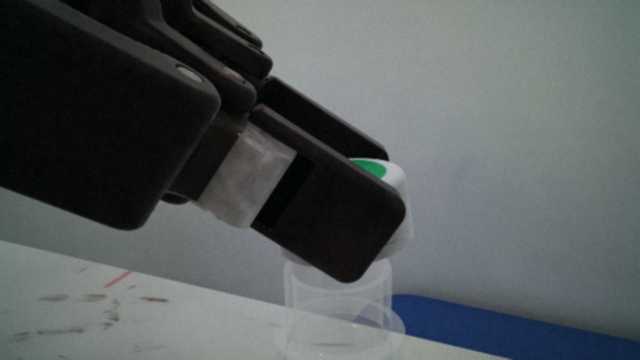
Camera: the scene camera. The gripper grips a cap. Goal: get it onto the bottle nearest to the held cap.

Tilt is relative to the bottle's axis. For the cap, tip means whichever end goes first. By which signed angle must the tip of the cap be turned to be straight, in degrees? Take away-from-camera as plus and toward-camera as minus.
+2.3°
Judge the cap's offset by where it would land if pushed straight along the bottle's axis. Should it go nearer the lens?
Yes
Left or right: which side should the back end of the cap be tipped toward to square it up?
Right
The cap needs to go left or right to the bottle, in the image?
Left
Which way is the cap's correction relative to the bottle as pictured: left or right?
Left
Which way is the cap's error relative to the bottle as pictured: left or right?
Right
